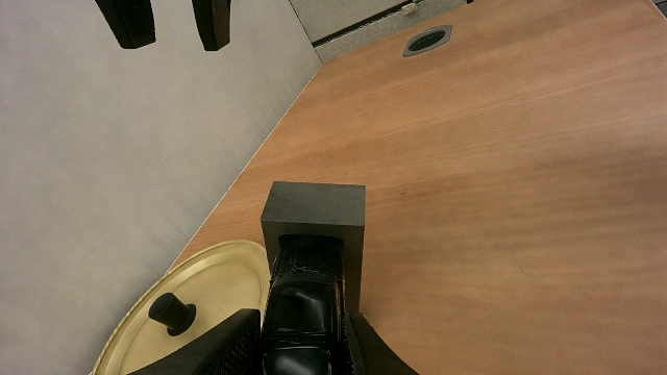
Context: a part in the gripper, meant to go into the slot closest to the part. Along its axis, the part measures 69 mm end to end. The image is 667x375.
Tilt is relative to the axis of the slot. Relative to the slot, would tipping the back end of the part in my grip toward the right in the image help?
No
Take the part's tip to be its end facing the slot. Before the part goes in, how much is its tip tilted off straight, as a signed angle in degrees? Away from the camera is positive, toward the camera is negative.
+5°
